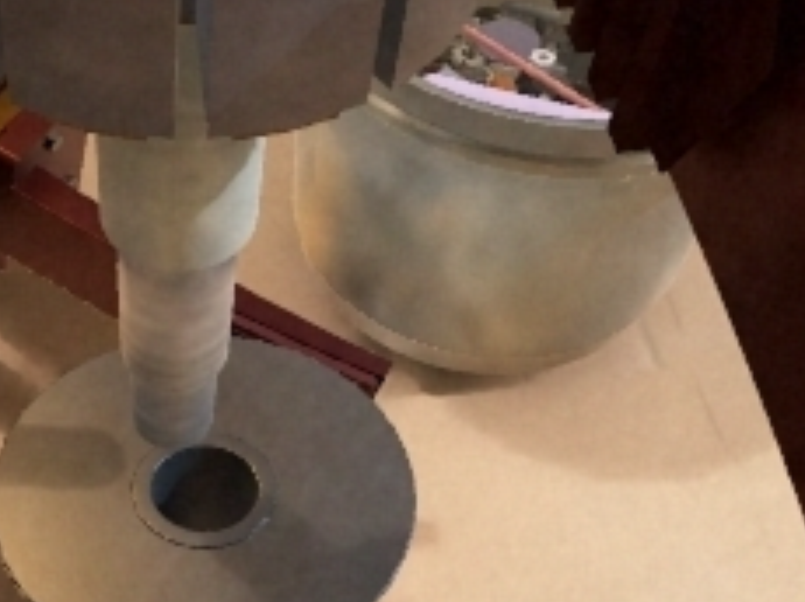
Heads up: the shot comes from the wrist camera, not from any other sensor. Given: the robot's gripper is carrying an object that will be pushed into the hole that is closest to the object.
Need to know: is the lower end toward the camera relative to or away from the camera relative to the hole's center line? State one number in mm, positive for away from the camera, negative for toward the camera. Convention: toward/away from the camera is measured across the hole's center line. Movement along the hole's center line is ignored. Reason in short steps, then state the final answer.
Lower end at (172, 419), hole at (204, 487)
Gap along the axis ≈ 10.8 mm
Pushed straight in, it lands at (171, 457)
Its miss has a component of 28.4 px away from the camera
Scale that way ≈ 6.07 px/mm
Offset = 28.4 / 6.07 = 4.7 mm
Final answer: 4.7
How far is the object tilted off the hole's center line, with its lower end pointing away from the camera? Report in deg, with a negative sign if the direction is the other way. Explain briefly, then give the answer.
Lower end at (172, 419)
50 mm back along its center line: (179, 178)
If it were straight, that would be at (182, 153)
The difference has a component of 24.2 px toward the camera
At about 7.21 px/mm, that's 24.2 / 7.21 = 3.4 mm
Its tail end leans asin(3.4 / 50) = 4° that way, so its lower end points away from the camera
Final answer: 4
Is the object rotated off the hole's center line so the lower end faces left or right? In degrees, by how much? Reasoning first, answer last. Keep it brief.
Lower end at (172, 419)
50 mm back along its center line: (179, 178)
If it were straight, that would be at (182, 153)
The difference has a component of 1.2 px left
At about 10.71 px/mm, that's 1.2 / 10.71 = 0.1 mm
Its tail end leans asin(0.1 / 50) = 0° that way
Final answer: 0 deg
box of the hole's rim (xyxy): [151, 446, 258, 531]
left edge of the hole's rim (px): (151, 485)
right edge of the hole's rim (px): (258, 489)
